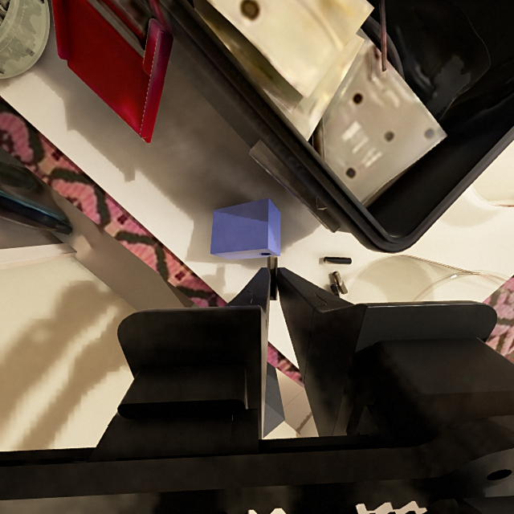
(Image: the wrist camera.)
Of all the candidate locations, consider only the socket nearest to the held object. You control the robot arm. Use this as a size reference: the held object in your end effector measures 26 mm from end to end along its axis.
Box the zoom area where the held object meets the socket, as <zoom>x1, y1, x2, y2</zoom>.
<zoom>210, 230, 310, 330</zoom>
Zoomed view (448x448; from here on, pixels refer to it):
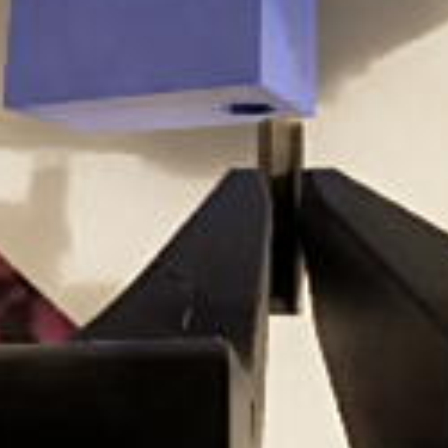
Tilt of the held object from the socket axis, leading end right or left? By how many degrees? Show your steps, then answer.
Leading end at (280, 121)
20 mm back along its center line: (280, 269)
If it were straight, that would be at (279, 268)
The difference has a component of 1.3 px right
At about 7.57 px/mm, that's 1.3 / 7.57 = 0.2 mm
Its back end leans asin(0.2 / 20) = 1° that way, so its leading end points left
Answer: left, 1°
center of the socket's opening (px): (247, 109)
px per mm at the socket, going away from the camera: 1.6
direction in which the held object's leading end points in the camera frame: [0.02, -0.98, 0.18]
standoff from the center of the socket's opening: 2.6 mm
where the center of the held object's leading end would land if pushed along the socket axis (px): (280, 102)
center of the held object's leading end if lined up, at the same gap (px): (247, 127)
